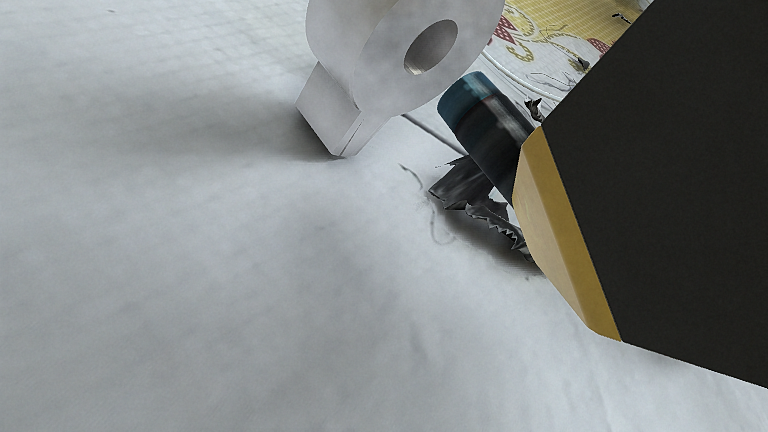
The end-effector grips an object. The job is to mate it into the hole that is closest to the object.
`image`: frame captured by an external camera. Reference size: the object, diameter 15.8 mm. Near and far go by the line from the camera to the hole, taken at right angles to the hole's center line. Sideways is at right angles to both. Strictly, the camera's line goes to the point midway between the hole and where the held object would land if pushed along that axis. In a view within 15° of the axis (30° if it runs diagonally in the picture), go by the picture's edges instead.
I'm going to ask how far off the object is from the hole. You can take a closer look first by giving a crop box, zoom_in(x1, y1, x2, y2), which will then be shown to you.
zoom_in(360, 0, 580, 220)
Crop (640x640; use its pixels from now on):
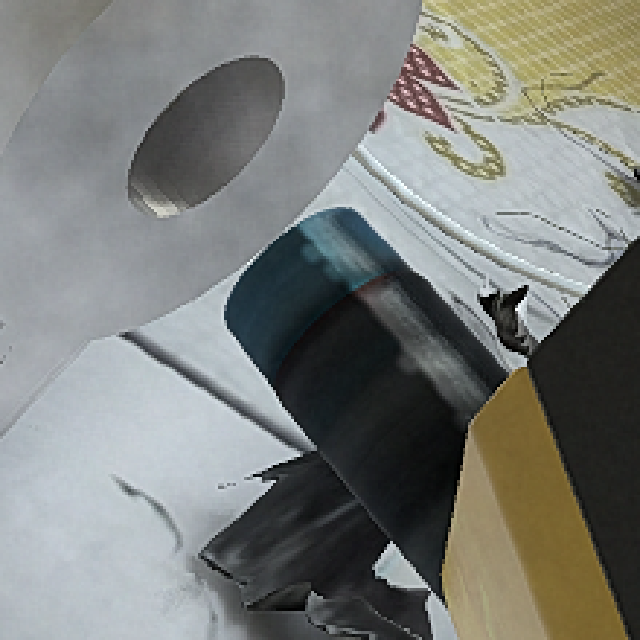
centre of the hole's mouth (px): (206, 140)
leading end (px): (292, 270)
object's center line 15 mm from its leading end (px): (398, 396)
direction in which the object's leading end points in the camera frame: [-0.55, -0.78, 0.31]
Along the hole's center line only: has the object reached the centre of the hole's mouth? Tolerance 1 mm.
no
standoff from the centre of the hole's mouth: 14 mm
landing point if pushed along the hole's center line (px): (199, 168)
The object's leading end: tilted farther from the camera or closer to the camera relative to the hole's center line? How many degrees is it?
1.2° closer
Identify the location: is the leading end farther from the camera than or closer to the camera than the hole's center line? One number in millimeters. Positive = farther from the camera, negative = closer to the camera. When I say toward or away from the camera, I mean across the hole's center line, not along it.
3
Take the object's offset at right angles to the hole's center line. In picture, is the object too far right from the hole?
No
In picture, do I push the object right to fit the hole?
Yes
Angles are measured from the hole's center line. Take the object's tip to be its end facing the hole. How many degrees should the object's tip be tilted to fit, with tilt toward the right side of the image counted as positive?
-1.7°
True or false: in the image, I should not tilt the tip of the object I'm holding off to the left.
False
